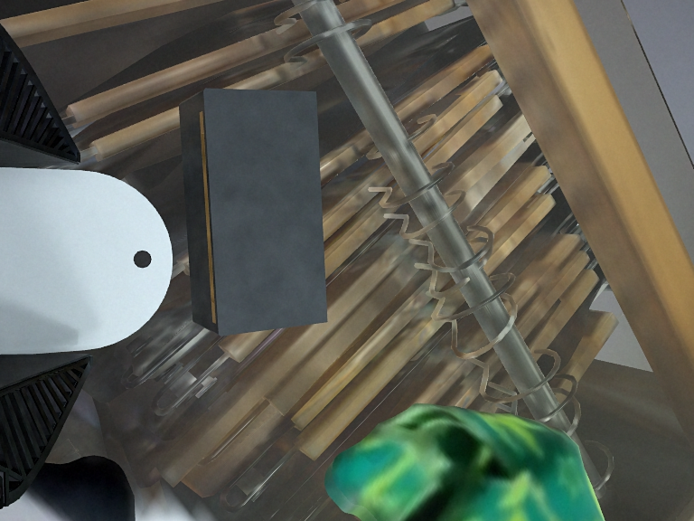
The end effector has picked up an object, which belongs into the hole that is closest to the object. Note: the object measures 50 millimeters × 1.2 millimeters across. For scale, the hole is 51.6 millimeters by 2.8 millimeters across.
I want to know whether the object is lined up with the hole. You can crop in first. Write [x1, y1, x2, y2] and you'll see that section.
[0, 70, 390, 460]
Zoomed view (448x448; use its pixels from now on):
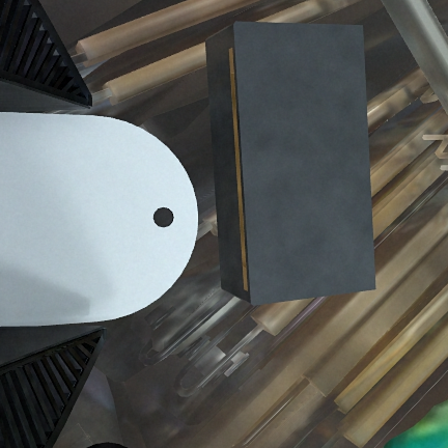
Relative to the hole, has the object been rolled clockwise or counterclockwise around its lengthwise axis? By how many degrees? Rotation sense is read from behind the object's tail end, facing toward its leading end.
Counterclockwise, 3.6°
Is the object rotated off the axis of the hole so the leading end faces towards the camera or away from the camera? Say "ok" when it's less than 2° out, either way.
ok
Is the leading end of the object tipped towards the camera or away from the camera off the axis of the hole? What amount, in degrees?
Away, 1.2°
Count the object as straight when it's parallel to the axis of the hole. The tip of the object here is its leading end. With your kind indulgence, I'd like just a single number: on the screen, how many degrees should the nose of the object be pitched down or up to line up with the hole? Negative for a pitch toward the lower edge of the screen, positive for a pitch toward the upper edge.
+3.5°
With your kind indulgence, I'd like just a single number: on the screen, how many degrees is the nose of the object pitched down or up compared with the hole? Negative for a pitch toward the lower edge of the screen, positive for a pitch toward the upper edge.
-3.5°
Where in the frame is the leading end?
[197, 216]
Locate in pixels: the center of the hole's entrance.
[238, 170]
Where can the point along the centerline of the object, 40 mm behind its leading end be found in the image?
[27, 219]
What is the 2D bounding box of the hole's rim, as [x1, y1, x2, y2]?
[230, 72, 245, 267]
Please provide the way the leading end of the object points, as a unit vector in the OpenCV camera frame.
[0.88, -0.02, 0.47]
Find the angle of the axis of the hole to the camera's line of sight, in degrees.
74.2°
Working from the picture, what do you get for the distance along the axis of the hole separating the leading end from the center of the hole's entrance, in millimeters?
12.3 mm
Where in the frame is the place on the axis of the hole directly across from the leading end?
[191, 173]
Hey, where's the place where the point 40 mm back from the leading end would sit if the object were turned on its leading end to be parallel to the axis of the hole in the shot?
[27, 230]
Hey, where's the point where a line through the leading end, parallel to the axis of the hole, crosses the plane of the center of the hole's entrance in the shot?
[244, 213]
